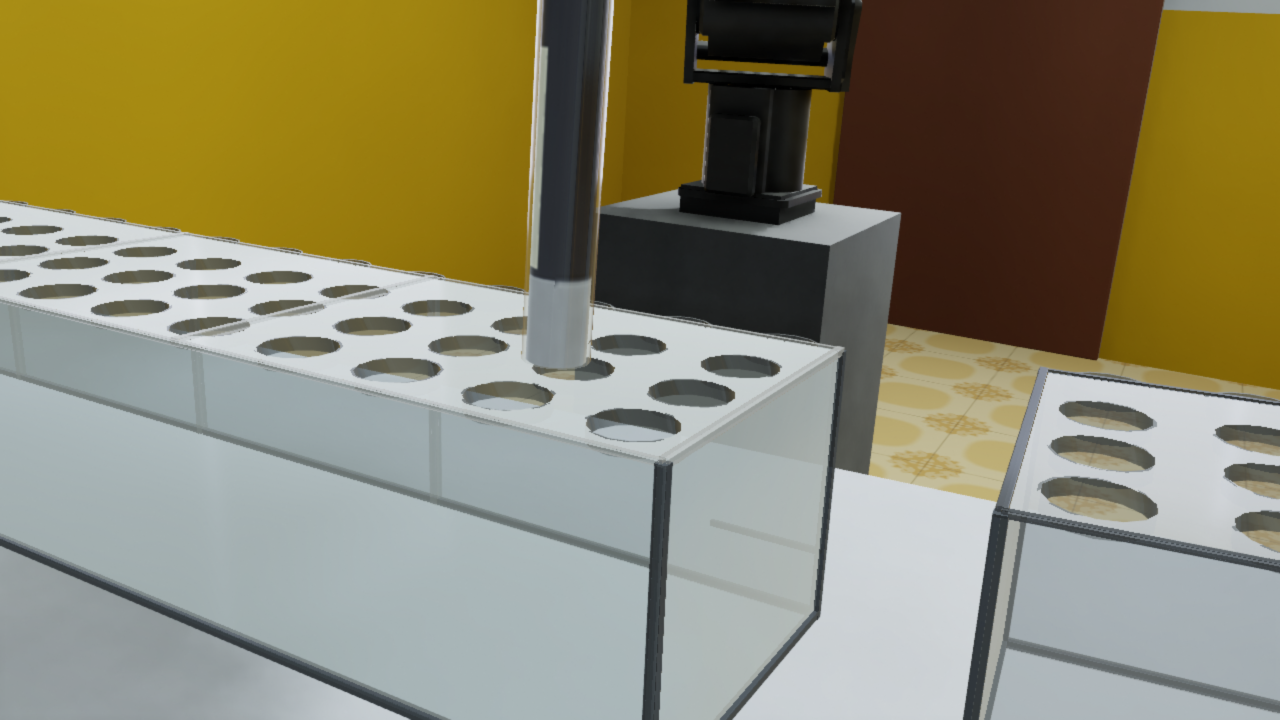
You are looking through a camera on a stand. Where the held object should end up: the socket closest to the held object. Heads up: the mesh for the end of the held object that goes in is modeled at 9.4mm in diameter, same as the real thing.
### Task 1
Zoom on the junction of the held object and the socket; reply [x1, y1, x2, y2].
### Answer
[420, 150, 840, 570]
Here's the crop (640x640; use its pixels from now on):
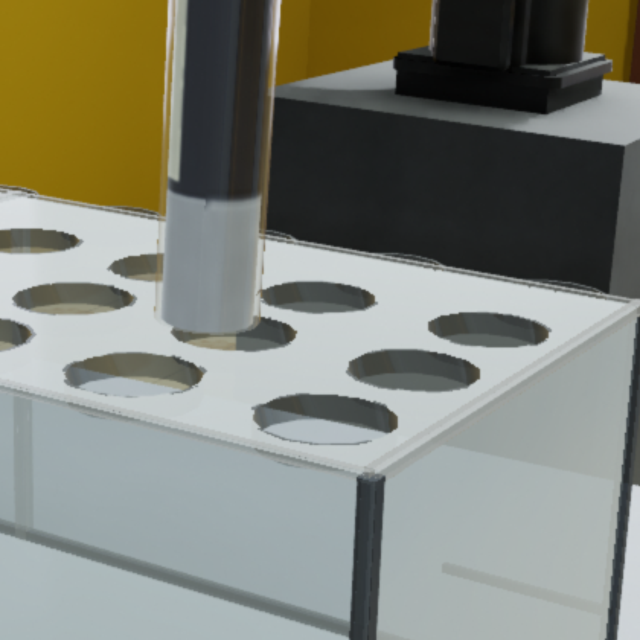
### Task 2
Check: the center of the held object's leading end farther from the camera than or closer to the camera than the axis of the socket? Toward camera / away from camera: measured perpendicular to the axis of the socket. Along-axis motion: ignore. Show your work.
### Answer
Lower end at (206, 318), socket at (234, 333)
Gap along the axis ≈ 2.6 mm
Pushed straight in, it lands at (205, 346)
Its miss has a component of 13.9 px closer to the camera
Scale that way ≈ 3.28 px/mm
Offset = 13.9 / 3.28 = 4.2 mm
Answer: closer
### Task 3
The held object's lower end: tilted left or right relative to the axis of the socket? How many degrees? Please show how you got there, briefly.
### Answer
Lower end at (206, 318)
20 mm back along its center line: (219, 98)
If it were straight, that would be at (214, 97)
The difference has a component of 4.3 px right
At about 11.6 px/mm, that's 4.3 / 11.6 = 0.4 mm
Its rear end leans asin(0.4 / 20) = 1° that way, so its lower end points left
Answer: left, 1 deg
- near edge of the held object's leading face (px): (205, 335)
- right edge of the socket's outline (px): (297, 335)
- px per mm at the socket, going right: 10.8
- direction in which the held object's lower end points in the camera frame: [-0.08, 0.95, 0.30]
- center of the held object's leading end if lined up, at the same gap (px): (235, 306)
